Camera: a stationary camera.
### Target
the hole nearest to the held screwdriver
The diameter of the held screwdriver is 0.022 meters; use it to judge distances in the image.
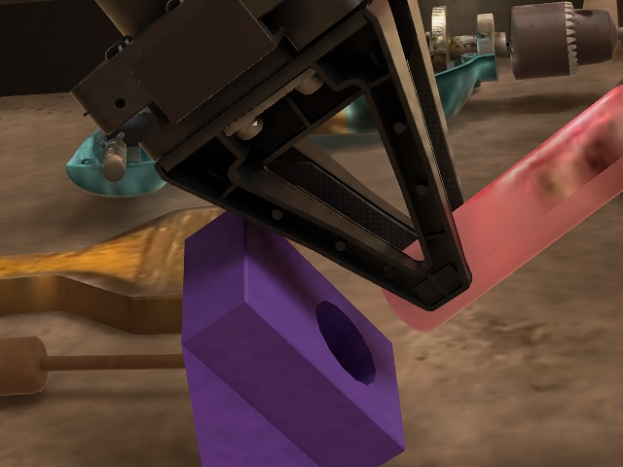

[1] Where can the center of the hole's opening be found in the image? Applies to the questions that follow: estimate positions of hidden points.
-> (346,342)
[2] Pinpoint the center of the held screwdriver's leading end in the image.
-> (401,303)
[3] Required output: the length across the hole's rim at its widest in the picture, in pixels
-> 97 px
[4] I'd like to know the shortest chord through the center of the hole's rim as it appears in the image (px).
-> 34 px
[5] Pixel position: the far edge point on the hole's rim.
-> (360,333)
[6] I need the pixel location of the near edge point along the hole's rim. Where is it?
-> (331,352)
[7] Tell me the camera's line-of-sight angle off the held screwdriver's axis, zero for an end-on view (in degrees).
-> 70 degrees
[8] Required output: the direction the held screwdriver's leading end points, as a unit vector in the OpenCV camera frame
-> [-0.73, 0.58, 0.36]
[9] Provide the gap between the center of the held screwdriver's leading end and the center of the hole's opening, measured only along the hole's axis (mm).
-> 18.3 mm
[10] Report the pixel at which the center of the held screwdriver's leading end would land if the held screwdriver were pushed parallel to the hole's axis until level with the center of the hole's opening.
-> (347,338)
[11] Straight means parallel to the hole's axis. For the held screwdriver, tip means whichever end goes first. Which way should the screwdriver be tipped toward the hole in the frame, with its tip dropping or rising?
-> rising
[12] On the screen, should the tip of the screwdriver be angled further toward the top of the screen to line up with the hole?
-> Yes
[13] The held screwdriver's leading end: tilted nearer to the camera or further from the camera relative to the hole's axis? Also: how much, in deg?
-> Further, 2 degrees
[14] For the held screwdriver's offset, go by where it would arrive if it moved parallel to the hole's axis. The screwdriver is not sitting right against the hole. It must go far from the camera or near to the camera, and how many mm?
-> Near to the camera, by 2.2 mm.
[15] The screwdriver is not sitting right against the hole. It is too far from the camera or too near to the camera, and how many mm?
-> Too far from the camera, by 2.2 mm.
